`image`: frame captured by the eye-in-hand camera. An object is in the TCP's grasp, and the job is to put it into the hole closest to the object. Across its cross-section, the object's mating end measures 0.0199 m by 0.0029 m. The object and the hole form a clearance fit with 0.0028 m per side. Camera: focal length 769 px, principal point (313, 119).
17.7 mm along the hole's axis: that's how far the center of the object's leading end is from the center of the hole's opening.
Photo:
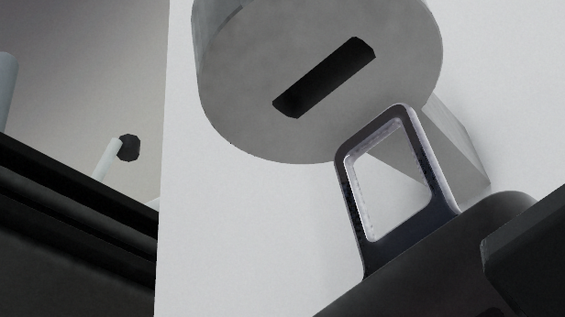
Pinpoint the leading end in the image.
(369, 126)

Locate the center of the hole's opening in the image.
(323, 79)

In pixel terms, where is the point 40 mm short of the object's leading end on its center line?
(424, 277)

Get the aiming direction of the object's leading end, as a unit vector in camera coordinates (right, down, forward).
[-0.17, -0.61, 0.78]

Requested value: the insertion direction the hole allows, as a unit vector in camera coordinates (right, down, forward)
[-0.18, -0.68, 0.71]

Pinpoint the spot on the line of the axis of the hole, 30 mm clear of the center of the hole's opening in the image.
(353, 179)

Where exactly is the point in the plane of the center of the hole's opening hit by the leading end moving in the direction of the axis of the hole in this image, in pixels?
(350, 71)

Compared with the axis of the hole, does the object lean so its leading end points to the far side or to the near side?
Far side

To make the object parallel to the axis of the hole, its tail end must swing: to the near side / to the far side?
Far side

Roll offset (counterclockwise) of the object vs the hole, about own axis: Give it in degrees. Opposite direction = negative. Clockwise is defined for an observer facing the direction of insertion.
-2

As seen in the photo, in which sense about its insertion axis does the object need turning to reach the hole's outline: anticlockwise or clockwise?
anticlockwise

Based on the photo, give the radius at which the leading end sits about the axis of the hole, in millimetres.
6.2 mm
